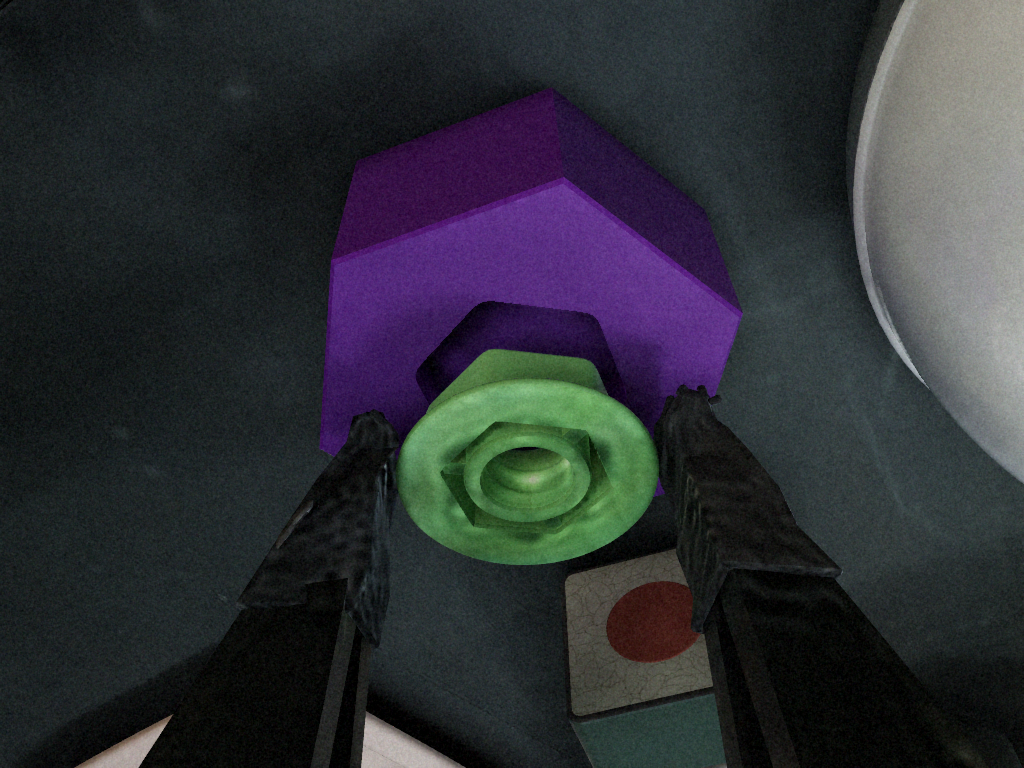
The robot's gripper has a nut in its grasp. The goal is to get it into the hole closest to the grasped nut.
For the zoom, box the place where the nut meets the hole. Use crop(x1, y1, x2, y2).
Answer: crop(360, 210, 720, 570)
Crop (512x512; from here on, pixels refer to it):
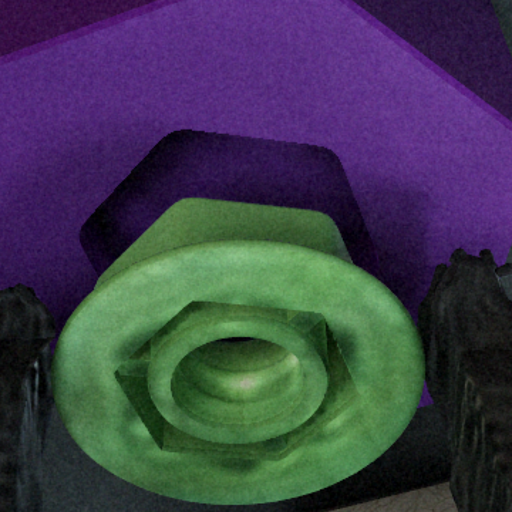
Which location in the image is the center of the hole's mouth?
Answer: (230, 251)
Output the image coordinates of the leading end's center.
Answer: (234, 293)
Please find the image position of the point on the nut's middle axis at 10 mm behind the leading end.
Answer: (237, 367)
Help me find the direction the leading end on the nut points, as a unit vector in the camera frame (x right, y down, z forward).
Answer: [-0.02, -0.66, 0.75]
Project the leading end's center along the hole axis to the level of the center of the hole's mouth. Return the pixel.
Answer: (233, 274)
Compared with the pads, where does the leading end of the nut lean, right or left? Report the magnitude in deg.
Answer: 0 deg
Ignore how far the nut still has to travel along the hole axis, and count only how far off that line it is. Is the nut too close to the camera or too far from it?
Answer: Too far
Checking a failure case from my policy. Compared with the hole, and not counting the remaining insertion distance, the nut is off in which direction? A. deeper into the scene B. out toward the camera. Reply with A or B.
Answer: A
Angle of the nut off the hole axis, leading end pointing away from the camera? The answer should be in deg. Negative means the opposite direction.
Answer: -5
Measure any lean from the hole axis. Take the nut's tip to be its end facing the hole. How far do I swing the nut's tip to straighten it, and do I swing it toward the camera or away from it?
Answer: 5°, away from the camera
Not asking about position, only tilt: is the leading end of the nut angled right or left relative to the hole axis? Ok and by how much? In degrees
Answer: 0 deg
